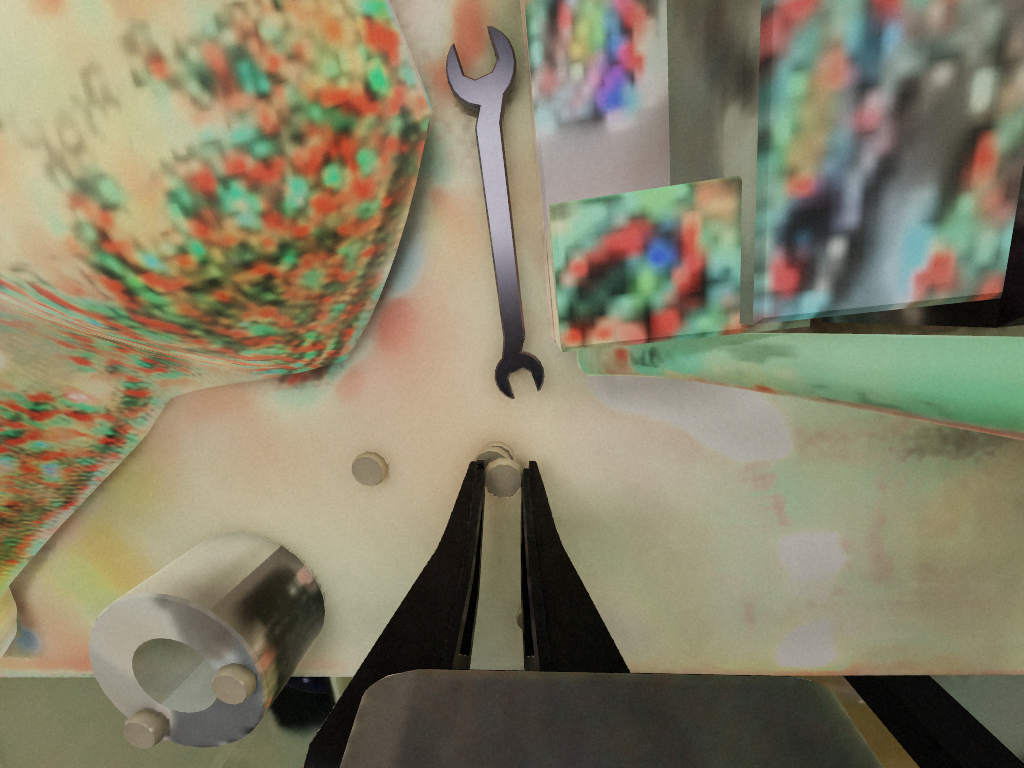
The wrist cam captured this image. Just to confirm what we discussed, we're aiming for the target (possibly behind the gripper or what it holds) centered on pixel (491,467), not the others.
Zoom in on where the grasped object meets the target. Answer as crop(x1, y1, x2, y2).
crop(460, 430, 560, 530)
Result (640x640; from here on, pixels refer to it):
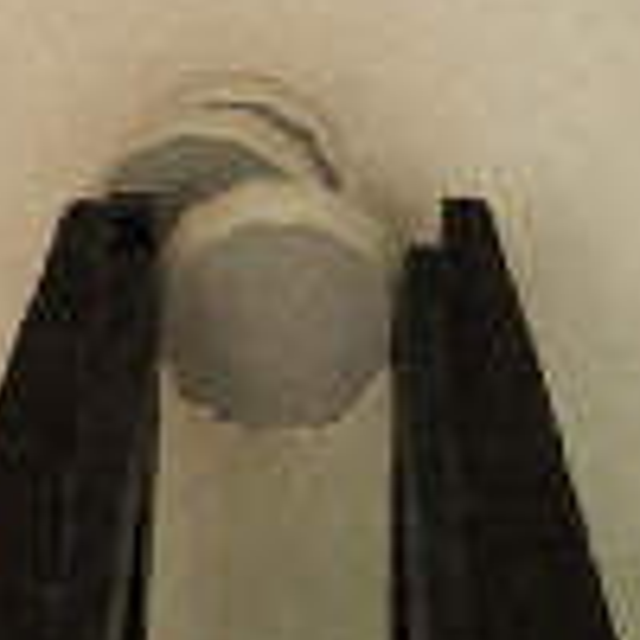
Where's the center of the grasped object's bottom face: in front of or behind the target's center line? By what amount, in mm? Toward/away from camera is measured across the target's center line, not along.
0.4 mm behind
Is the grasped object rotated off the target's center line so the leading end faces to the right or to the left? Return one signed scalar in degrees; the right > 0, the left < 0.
-5
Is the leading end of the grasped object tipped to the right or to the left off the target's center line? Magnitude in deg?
5° left
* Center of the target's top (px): [201, 240]
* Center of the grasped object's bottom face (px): [278, 291]
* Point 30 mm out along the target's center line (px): [115, 505]
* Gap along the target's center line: 3.0 mm
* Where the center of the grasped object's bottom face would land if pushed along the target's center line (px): [283, 269]
